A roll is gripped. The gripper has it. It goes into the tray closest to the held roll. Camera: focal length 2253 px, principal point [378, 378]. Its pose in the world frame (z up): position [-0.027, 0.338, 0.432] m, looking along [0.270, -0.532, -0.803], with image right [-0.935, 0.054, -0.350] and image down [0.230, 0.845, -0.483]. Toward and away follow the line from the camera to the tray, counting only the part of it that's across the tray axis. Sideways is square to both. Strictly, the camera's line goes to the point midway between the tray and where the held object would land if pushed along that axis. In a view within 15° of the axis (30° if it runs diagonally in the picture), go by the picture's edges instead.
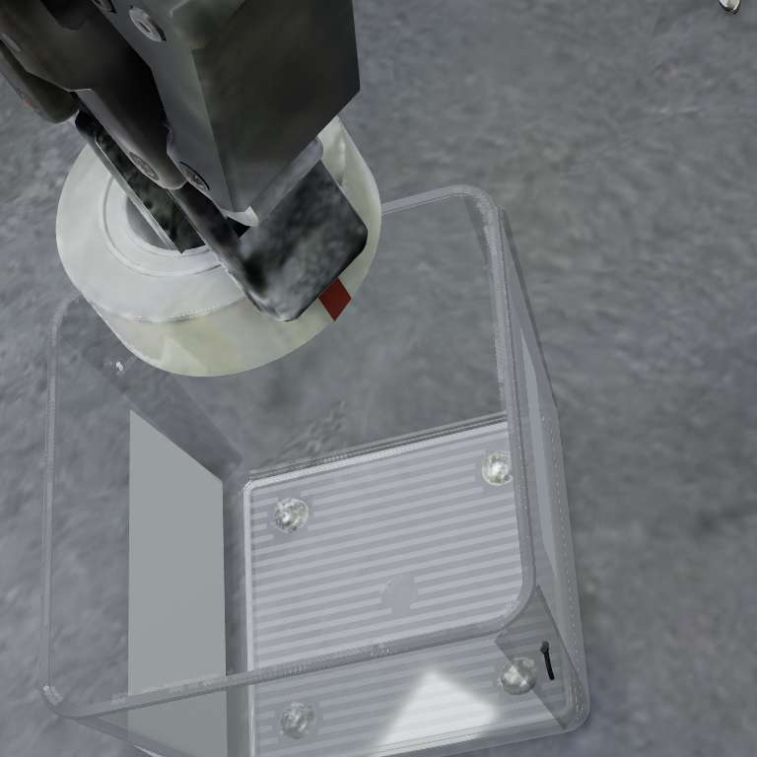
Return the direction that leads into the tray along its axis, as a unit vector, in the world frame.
[0.00, 0.00, -1.00]

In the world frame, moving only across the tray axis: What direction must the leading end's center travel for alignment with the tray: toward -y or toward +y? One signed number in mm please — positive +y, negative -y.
6.1

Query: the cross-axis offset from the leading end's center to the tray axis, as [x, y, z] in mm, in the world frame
[17.5, 6.1, 0.0]

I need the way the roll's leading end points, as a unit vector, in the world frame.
[0.01, 0.02, -1.00]

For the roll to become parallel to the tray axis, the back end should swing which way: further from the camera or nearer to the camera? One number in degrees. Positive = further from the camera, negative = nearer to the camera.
-1

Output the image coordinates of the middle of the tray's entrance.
[270, 442]

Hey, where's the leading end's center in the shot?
[241, 248]

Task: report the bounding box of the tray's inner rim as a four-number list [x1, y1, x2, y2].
[47, 186, 523, 713]

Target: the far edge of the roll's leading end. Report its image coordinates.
[171, 164]

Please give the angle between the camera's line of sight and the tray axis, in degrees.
37

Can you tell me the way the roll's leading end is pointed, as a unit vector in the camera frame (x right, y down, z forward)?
[0.34, 0.50, 0.79]

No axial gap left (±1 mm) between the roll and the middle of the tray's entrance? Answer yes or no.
No

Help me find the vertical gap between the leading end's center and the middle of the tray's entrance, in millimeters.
54.5
